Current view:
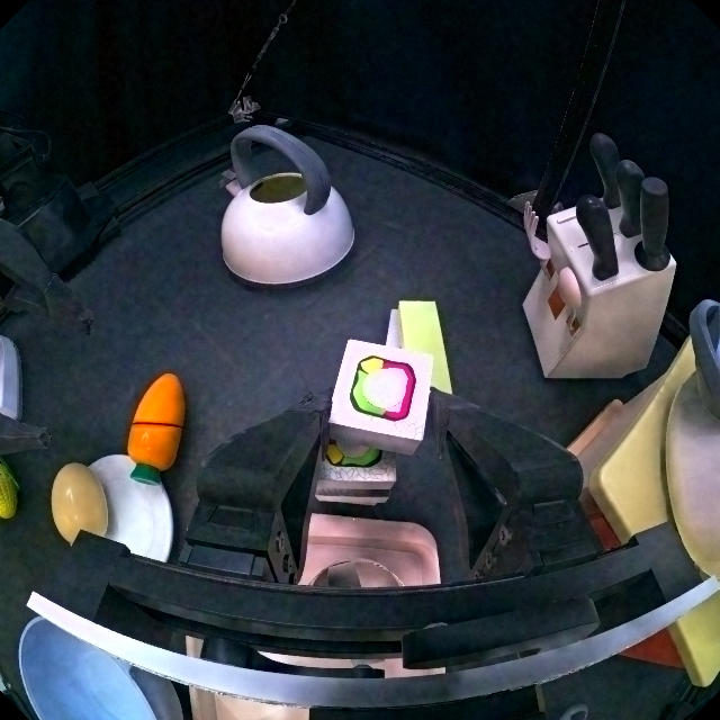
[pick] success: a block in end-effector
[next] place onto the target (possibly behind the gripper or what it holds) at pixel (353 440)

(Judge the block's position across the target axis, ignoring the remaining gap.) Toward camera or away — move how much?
15 mm toward the camera.

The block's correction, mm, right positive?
-10 mm

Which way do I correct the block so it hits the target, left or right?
left

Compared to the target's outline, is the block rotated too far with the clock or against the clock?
with

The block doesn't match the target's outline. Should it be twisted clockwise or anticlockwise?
anticlockwise
